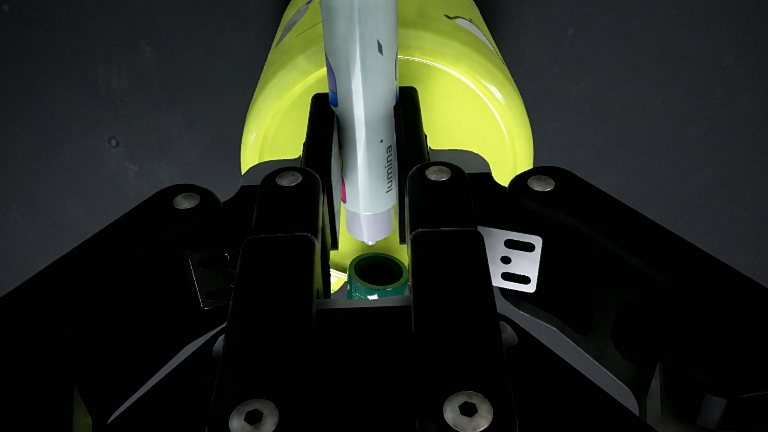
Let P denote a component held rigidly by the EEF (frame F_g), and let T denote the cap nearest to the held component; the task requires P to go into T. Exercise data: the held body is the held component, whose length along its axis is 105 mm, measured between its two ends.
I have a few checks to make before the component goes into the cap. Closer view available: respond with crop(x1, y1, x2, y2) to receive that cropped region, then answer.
crop(260, 80, 530, 350)
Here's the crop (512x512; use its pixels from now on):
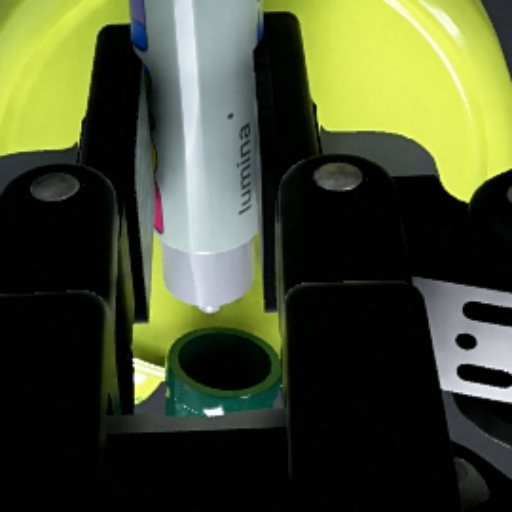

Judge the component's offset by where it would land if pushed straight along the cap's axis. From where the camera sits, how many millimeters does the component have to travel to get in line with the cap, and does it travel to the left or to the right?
3.2 mm, to the right

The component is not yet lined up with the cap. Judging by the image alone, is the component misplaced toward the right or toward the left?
Toward the left

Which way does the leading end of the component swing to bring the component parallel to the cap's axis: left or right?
left

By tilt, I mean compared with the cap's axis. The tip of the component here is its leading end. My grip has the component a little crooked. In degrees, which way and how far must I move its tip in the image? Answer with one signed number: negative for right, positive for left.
7°

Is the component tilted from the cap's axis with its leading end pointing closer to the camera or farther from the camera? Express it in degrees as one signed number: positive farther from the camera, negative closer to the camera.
12

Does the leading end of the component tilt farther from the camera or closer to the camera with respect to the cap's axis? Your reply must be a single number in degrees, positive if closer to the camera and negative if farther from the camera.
-12

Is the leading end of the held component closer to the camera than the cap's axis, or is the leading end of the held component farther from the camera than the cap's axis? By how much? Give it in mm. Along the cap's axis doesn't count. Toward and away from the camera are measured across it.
closer, 3.4 mm

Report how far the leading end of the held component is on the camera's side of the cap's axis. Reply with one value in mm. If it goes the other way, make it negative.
3.4
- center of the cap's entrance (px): [224, 360]
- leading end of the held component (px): [210, 308]
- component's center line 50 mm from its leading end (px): [195, 27]
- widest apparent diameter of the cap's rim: 94 px
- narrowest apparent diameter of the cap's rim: 57 px
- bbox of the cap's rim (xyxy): [178, 332, 271, 390]
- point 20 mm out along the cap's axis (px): [239, 254]
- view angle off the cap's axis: 53°
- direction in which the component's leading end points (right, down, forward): [0.02, 0.72, 0.69]
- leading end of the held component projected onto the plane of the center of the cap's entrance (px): [202, 371]
